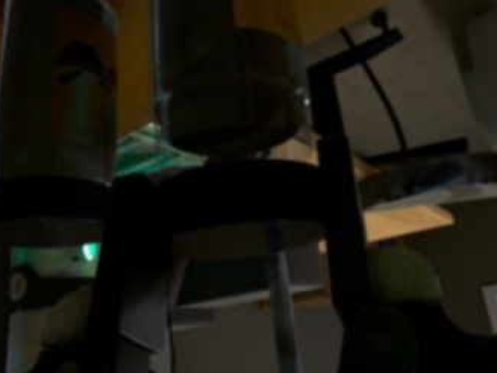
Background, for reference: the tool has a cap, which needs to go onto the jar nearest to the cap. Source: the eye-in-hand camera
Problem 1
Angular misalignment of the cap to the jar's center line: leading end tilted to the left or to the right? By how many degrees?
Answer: 0°
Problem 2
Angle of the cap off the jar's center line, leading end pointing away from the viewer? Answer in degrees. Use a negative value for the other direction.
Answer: -1
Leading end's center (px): [241, 190]
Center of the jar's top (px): [232, 129]
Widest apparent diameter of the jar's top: 143 px
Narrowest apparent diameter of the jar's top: 62 px
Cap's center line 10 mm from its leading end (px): [245, 230]
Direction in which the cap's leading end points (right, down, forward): [-0.11, -0.93, 0.35]
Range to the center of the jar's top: 12.2 cm
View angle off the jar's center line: 65°
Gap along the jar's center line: 0.016 m
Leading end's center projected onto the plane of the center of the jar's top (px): [236, 132]
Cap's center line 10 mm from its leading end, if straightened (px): [245, 230]
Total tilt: 1°
